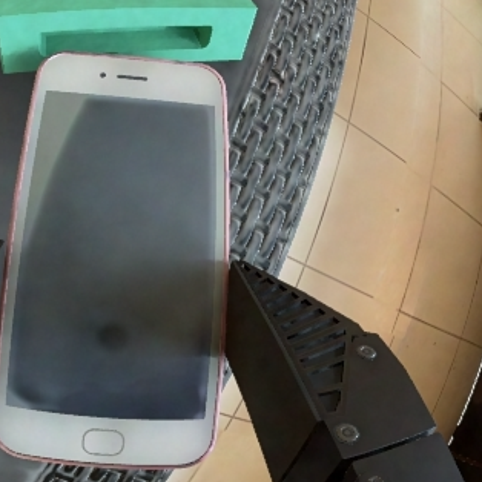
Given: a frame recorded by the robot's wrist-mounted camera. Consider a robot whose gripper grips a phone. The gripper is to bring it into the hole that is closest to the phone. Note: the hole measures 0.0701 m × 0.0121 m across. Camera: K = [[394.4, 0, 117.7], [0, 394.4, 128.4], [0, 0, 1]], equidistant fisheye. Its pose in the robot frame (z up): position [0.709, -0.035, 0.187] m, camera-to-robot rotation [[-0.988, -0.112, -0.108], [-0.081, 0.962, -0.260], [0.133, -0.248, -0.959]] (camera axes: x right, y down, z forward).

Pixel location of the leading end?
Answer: (133, 62)
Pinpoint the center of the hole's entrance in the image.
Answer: (127, 39)
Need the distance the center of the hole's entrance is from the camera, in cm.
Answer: 15.7 cm
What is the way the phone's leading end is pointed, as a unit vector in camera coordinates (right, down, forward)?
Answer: [0.08, -0.91, 0.40]
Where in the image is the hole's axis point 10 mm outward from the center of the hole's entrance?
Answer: (132, 55)
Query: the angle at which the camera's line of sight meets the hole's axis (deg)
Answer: 37.9°
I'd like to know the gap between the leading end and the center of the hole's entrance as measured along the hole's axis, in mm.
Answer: 11.2 mm
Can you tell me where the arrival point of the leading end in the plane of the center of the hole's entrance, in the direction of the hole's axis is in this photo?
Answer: (127, 44)
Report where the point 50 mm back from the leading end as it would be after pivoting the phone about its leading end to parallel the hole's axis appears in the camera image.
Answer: (163, 171)
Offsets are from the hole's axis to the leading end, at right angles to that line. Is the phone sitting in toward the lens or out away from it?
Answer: out
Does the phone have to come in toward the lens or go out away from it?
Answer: in
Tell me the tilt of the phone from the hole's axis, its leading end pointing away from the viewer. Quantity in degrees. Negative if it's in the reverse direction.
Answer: -13.4
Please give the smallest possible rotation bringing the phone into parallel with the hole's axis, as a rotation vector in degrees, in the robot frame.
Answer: [18, -2, 11]
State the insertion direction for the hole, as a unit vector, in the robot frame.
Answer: [0.17, -0.88, -0.45]
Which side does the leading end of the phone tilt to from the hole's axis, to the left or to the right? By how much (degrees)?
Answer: right, 16.6°
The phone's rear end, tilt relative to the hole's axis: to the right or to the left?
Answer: left
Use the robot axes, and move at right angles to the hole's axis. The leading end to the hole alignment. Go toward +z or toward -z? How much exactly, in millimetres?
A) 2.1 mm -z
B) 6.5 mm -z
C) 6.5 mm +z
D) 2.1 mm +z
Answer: D
